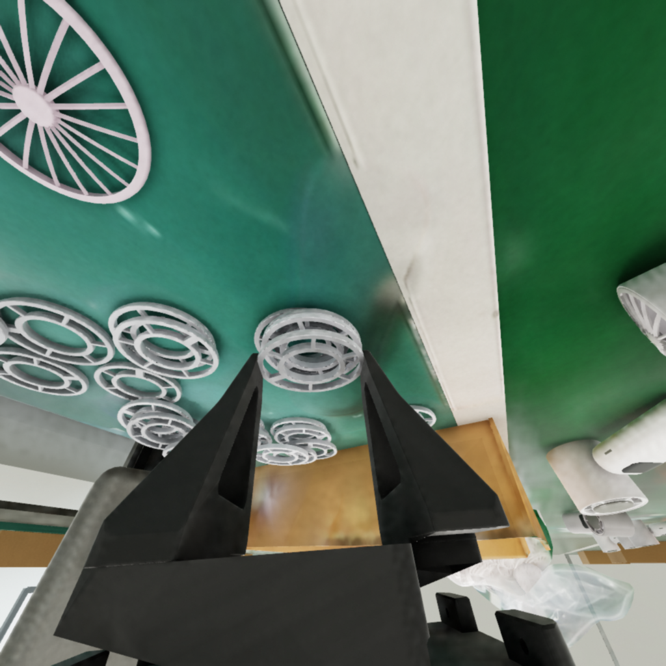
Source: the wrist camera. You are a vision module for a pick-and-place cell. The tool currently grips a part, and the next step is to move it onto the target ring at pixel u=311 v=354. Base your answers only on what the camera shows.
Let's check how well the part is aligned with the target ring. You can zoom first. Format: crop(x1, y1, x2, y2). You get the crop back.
crop(210, 230, 400, 420)
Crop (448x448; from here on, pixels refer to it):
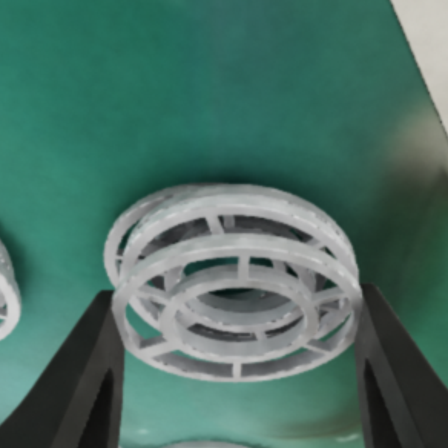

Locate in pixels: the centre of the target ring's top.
x=240, y=291

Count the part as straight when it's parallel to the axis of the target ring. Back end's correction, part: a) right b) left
b

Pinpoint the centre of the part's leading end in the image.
x=239, y=308

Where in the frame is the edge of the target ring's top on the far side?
x=235, y=355

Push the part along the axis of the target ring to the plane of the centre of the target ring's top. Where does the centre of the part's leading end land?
x=241, y=285

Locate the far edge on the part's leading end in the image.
x=235, y=364

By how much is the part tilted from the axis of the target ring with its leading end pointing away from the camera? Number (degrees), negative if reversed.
-3

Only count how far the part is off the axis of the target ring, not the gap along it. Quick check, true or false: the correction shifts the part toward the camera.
False

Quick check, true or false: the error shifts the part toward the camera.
True

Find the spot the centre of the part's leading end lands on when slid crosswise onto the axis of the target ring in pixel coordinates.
x=238, y=314

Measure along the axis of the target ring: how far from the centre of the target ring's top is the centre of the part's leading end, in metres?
0.0060 m

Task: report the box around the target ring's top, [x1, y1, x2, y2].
[119, 207, 359, 355]
